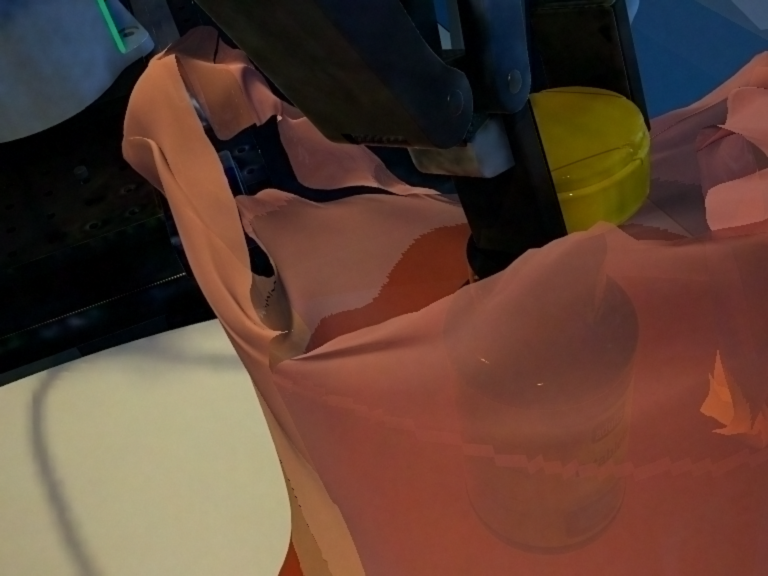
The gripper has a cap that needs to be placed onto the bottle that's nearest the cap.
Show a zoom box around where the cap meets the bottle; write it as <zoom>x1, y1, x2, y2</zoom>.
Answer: <zoom>430, 110, 740, 420</zoom>
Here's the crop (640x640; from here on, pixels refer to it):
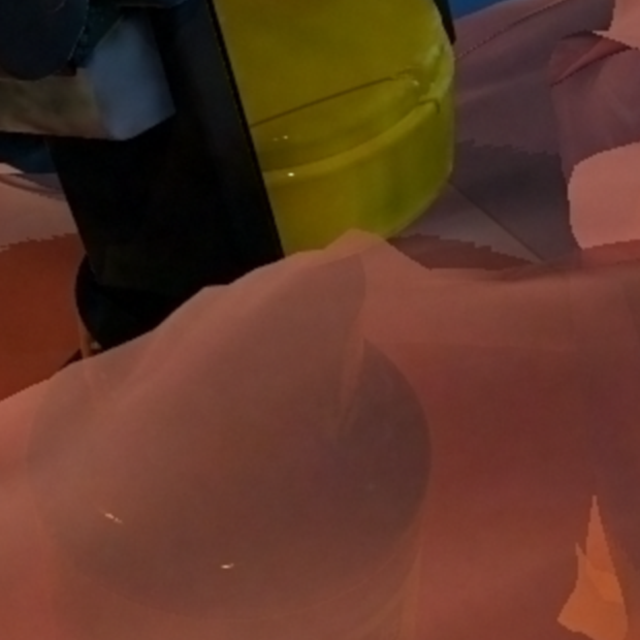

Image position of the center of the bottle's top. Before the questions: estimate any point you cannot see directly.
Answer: (218,281)

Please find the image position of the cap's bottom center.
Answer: (276,163)

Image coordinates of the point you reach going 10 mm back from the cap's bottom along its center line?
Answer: (266,92)

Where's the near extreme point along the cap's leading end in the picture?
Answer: (279,271)

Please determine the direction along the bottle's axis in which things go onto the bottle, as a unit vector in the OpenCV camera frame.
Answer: [0.15, 0.69, 0.70]

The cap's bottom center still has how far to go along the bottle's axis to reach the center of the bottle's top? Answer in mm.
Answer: 5 mm

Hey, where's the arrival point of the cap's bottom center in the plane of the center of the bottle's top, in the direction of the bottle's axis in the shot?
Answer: (276,194)

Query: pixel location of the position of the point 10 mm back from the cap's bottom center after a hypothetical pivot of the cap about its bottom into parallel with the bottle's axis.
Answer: (276,94)

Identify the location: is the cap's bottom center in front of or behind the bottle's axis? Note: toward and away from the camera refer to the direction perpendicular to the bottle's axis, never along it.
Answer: behind

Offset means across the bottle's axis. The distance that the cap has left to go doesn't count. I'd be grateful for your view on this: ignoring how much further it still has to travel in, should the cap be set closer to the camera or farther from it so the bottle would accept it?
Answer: closer

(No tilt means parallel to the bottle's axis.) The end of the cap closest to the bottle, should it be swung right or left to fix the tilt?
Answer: It should be swung left.

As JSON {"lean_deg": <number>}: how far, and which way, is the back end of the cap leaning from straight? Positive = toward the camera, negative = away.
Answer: {"lean_deg": -4}

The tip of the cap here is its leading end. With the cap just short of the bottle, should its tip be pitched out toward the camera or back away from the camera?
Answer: Back away from the camera
